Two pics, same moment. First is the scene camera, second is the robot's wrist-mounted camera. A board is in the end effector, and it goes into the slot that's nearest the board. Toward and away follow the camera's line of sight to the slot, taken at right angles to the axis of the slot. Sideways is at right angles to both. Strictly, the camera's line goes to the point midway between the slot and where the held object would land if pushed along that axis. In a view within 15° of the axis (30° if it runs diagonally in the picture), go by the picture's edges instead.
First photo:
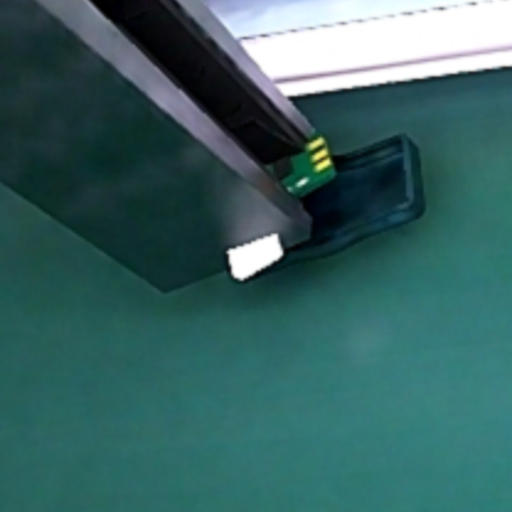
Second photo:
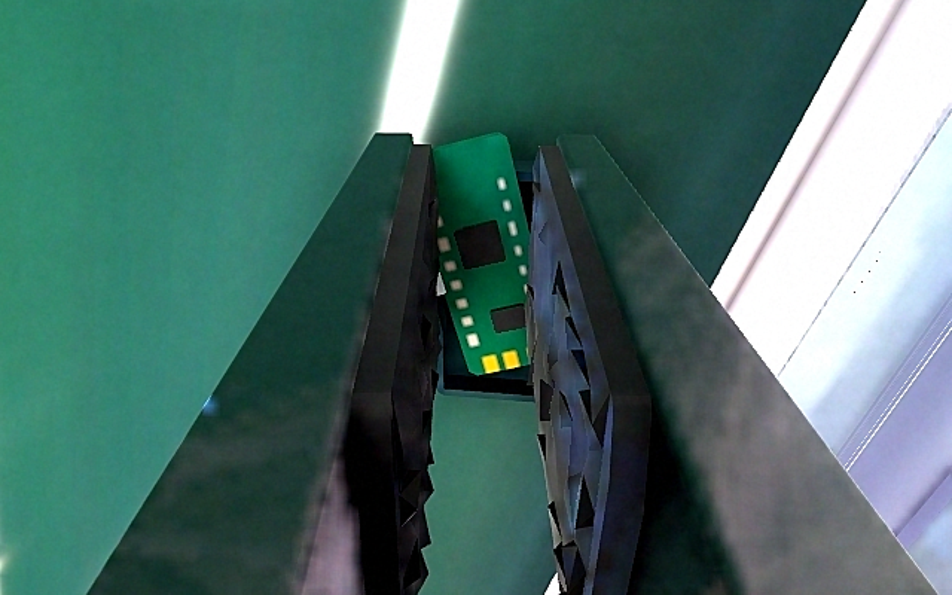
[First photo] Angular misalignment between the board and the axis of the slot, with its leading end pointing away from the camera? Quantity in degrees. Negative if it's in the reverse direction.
-6
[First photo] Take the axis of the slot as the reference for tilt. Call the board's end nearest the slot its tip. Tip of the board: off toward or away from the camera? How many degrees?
Toward, 6°
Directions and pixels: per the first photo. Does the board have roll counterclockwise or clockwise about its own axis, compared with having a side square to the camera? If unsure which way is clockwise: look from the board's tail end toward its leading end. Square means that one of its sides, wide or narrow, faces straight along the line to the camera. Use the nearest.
clockwise
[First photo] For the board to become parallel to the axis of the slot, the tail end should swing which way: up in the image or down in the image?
down
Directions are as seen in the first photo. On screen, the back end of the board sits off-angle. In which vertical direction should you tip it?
Down
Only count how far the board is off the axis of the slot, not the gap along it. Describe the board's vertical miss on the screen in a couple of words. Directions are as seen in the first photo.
Too far down
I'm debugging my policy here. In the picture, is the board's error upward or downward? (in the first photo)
Downward
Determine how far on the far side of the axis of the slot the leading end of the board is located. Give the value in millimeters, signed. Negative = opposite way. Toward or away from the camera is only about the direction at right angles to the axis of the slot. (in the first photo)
5
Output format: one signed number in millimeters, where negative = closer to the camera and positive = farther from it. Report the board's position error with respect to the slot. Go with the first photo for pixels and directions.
5
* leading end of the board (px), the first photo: (250, 200)
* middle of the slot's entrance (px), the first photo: (318, 201)
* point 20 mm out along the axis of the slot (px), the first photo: (245, 140)
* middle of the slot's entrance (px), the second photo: (492, 295)
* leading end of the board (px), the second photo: (486, 261)
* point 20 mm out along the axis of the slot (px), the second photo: (472, 391)
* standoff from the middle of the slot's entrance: 7 mm
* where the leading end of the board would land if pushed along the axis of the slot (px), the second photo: (492, 237)
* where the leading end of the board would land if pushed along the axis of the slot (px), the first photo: (273, 219)
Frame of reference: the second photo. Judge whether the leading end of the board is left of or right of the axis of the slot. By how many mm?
2 mm left
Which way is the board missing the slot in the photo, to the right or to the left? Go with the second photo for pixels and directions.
It's missing it to the left.
